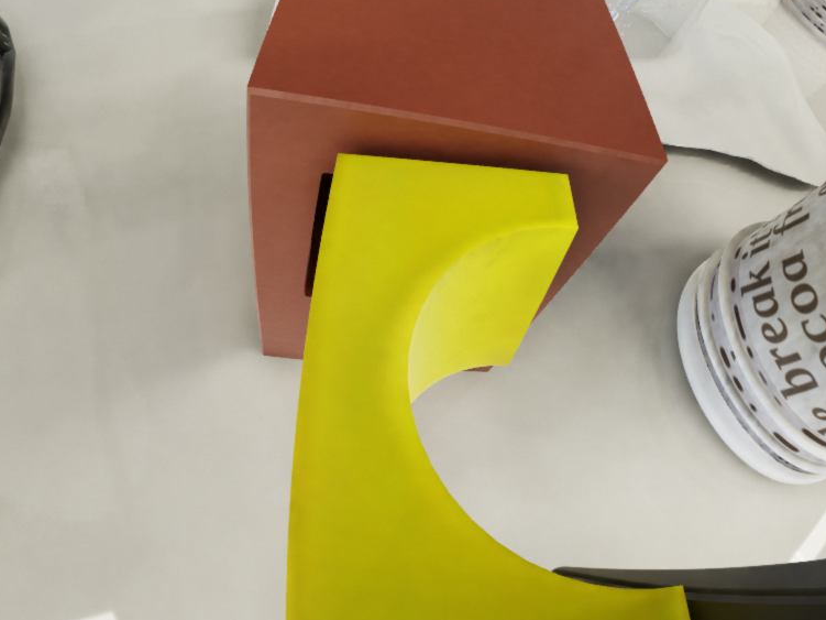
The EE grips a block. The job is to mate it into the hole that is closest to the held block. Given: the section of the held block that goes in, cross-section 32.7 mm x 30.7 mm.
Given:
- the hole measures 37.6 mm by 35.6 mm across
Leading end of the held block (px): [431, 241]
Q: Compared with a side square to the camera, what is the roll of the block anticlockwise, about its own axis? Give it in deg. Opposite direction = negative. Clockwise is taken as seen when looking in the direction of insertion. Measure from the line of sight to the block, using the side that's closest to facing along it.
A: -11
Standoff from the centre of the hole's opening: 4 mm
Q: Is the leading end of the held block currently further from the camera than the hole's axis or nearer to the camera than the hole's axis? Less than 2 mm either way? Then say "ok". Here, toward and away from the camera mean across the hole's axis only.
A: Nearer
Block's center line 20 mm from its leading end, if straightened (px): [436, 374]
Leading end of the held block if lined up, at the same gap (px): [417, 275]
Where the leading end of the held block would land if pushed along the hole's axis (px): [430, 219]
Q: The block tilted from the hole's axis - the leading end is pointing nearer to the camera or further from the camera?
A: Further
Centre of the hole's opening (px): [417, 254]
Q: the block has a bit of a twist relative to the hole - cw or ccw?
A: ccw
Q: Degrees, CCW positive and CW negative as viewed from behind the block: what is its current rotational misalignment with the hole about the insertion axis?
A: 2°
